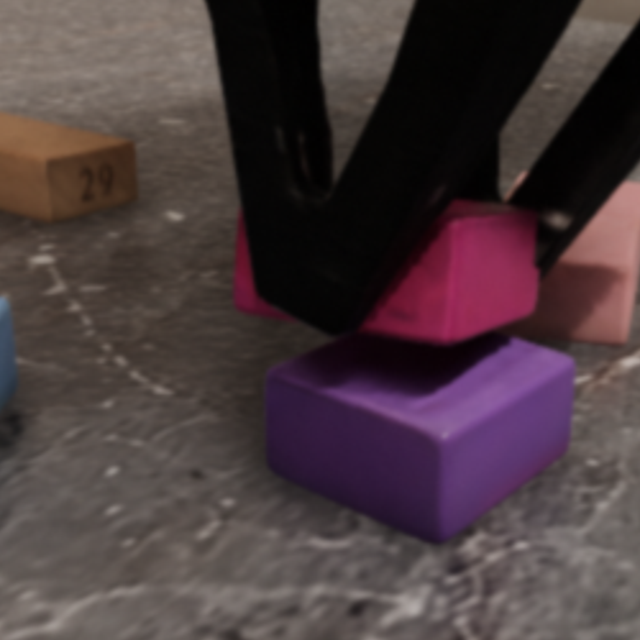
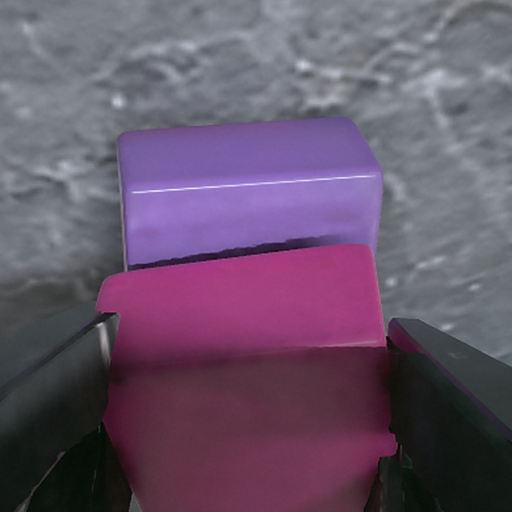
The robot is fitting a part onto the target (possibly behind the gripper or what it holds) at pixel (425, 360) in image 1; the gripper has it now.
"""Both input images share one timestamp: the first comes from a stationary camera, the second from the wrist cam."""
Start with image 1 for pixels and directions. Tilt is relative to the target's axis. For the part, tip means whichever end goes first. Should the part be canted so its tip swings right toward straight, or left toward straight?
Right

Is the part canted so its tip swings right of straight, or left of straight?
Left

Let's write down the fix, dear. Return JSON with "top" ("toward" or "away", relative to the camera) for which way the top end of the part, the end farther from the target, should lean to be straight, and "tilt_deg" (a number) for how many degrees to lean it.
{"top": "toward", "tilt_deg": 12}

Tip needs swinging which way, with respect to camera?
Away from the camera.

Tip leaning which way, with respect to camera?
Toward the camera.

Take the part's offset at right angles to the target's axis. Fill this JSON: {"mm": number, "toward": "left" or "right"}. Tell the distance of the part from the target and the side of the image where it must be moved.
{"mm": 5, "toward": "right"}

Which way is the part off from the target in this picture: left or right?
left

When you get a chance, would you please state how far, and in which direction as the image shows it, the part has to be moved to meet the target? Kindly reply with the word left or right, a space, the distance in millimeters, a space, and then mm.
right 5 mm

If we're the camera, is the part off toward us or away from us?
away from us

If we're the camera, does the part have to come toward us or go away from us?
toward us
